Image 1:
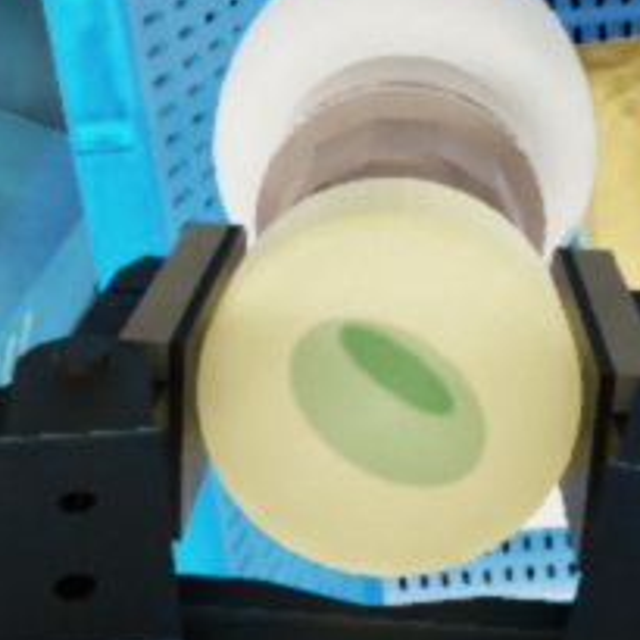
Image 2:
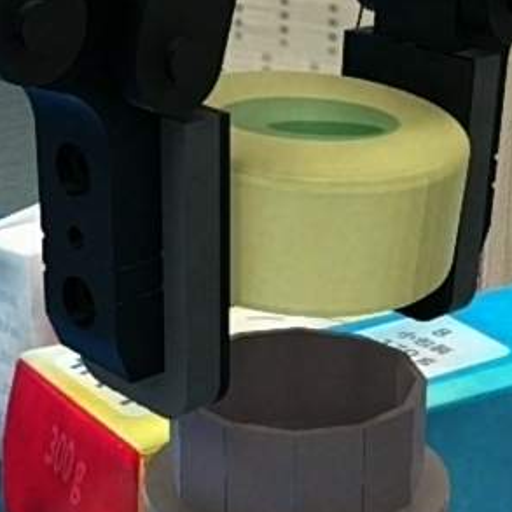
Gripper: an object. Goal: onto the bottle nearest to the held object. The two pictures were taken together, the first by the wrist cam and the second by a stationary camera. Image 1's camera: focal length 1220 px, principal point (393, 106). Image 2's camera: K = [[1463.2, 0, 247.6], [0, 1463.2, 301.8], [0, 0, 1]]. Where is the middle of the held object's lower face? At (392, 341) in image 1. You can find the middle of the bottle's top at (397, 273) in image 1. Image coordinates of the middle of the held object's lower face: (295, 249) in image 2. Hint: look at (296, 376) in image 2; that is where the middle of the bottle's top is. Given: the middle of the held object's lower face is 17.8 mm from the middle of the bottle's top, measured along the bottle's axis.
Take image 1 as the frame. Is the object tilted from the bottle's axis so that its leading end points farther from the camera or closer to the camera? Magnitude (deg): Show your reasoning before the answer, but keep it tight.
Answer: If it were straight, the object would be seen about 28° from end-on
It's seen about 21° from end-on
Its back end leans 28 - 21 = 7° closer to the camera, so its leading end points farther from the camera
Answer: 7 degrees farther
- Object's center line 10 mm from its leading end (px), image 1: (390, 373)
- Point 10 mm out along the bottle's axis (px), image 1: (395, 306)
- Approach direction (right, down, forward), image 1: [0.03, -0.29, 0.96]
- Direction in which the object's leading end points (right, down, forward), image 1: [0.02, -0.17, 0.99]
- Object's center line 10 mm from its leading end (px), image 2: (302, 177)
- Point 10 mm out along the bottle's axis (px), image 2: (297, 307)
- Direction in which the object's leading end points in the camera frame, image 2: [-0.08, 0.89, 0.45]
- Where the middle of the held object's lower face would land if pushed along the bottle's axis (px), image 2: (294, 375)
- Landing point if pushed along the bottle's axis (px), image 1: (396, 277)
